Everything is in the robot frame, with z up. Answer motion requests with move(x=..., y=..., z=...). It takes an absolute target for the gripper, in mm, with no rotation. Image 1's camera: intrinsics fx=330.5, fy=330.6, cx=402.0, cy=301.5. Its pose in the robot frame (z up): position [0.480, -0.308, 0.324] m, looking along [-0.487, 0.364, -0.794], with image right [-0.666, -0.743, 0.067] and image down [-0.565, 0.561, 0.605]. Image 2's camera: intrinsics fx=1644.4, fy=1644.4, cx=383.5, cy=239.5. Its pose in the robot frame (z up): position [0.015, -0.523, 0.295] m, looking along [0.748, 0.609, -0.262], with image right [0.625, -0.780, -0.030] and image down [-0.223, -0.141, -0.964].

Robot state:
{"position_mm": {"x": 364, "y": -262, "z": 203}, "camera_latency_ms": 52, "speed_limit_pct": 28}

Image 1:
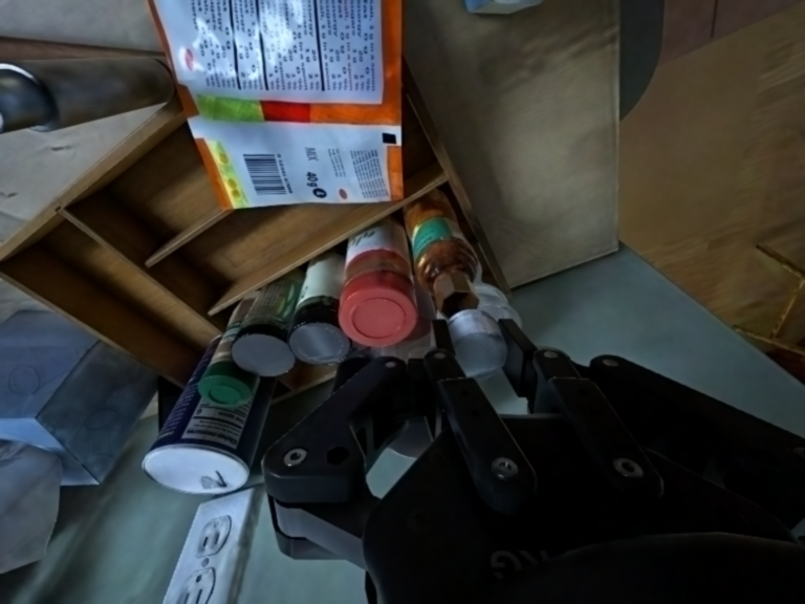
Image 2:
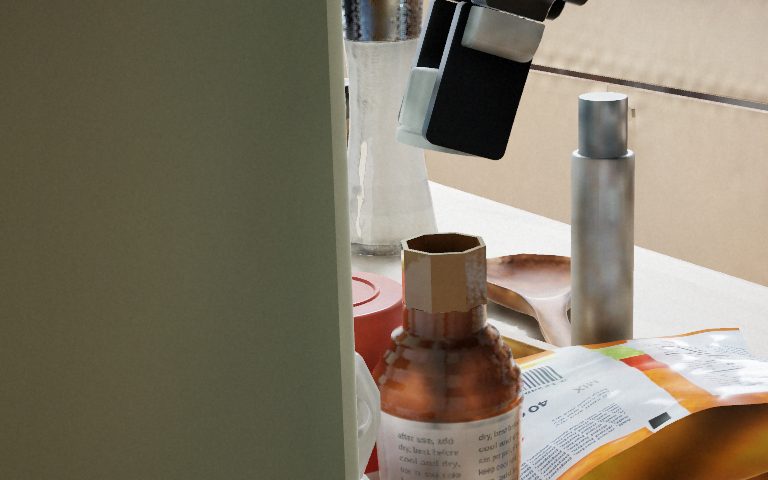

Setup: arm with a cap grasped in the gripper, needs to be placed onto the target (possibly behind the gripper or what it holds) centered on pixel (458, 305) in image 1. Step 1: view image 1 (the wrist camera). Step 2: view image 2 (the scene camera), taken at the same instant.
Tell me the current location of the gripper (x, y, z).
{"x": 364, "y": -262, "z": 203}
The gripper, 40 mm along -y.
move(x=364, y=-302, z=203)
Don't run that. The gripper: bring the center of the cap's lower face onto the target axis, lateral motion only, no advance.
move(x=363, y=-260, z=203)
